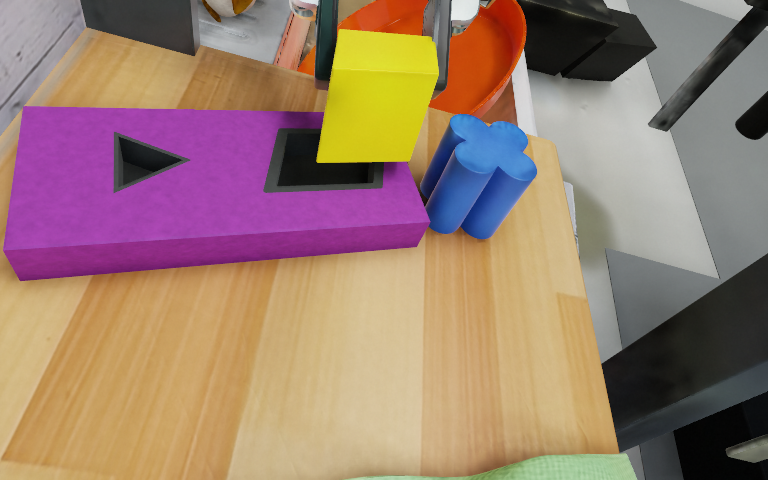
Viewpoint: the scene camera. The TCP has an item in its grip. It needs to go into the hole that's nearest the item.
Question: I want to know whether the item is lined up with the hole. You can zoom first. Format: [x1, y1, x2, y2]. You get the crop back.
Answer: [230, 0, 480, 250]
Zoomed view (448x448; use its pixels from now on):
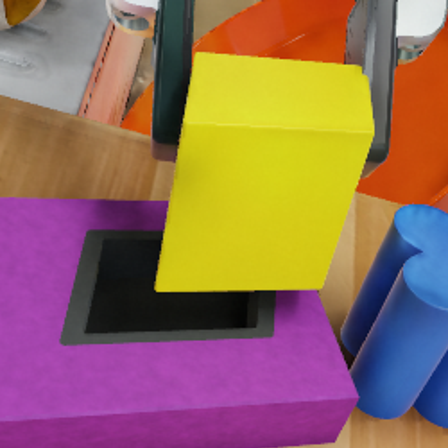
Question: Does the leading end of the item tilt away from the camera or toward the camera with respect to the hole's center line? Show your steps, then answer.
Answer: Leading end at (243, 252)
30 mm back along its center line: (272, 136)
If it were straight, that would be at (277, 146)
The difference has a component of 9.1 px away from the camera
At about 2.85 px/mm, that's 9.1 / 2.85 = 3.2 mm
Its upper end leans asin(3.2 / 30) = 6° that way, so its leading end points toward the camera
So: Toward
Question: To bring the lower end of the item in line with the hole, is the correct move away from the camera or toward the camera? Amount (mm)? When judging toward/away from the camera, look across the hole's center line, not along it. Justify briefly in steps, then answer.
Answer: Leading end at (243, 252), hole at (179, 283)
Gap along the axis ≈ 8.4 mm
Pushed straight in, it lands at (235, 278)
Its miss has a component of 20.7 px away from the camera
Scale that way ≈ 2.95 px/mm
Offset = 20.7 / 2.95 = 7.0 mm
So: Toward, 7.0 mm
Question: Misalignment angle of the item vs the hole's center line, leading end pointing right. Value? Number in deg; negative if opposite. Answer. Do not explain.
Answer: 3
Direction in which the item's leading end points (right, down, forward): [-0.23, 0.67, 0.71]
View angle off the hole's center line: 46 degrees
